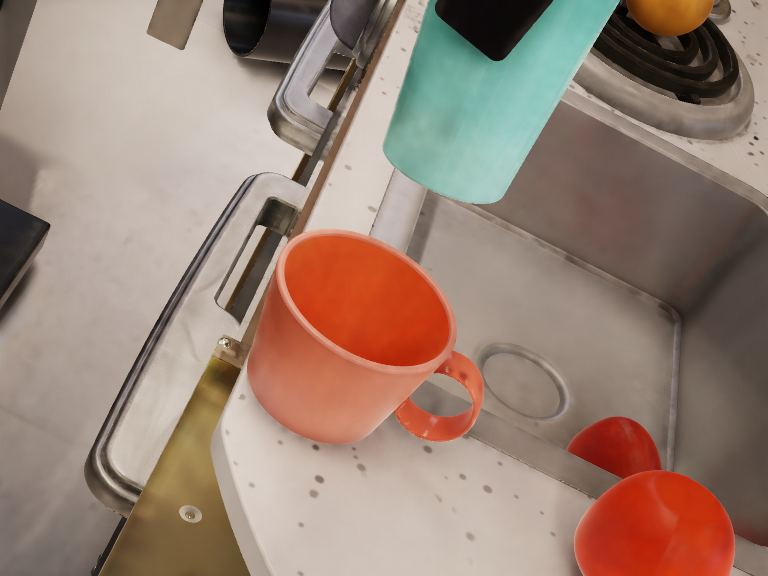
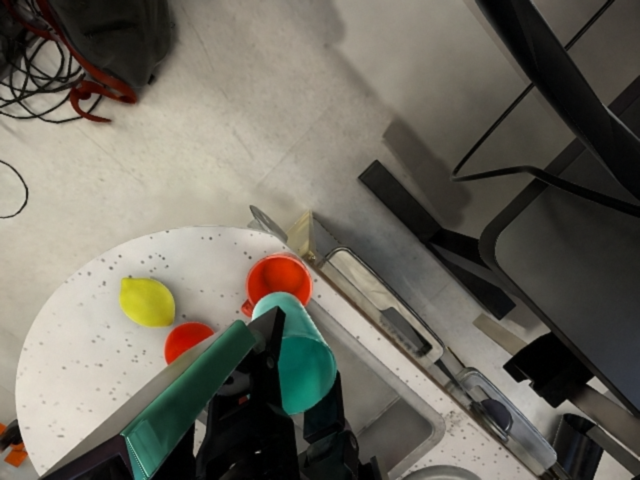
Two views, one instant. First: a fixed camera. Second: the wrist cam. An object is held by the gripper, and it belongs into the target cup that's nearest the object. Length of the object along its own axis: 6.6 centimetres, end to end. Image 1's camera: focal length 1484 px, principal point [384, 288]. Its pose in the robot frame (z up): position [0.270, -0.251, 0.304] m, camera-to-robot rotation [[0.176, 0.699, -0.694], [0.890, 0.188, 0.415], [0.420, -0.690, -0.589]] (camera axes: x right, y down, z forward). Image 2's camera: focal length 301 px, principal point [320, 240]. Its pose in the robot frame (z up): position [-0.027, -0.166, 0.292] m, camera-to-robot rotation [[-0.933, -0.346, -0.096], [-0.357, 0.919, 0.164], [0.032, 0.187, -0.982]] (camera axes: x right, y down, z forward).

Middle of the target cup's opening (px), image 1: [369, 296]
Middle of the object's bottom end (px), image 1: [442, 171]
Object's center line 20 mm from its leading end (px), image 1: [469, 108]
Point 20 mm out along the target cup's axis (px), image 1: [398, 249]
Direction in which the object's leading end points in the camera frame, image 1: [-0.37, 0.83, 0.42]
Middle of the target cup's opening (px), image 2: [279, 287]
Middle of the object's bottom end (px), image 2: [278, 314]
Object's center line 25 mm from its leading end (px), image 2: [282, 333]
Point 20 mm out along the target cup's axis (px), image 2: [276, 296]
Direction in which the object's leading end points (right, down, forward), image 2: [-0.24, -0.25, 0.94]
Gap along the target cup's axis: 46.4 mm
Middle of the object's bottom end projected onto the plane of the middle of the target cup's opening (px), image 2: [283, 291]
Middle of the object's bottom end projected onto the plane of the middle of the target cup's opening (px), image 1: [373, 285]

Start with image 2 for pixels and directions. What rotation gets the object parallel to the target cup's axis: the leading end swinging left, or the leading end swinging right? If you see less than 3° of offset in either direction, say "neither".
Right

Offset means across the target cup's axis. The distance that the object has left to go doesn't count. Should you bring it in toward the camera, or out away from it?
In toward the camera

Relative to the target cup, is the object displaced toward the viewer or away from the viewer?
Away from the viewer

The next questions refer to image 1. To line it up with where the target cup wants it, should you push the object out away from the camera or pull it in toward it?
Pull in

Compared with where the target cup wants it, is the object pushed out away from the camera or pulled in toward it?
Pushed out
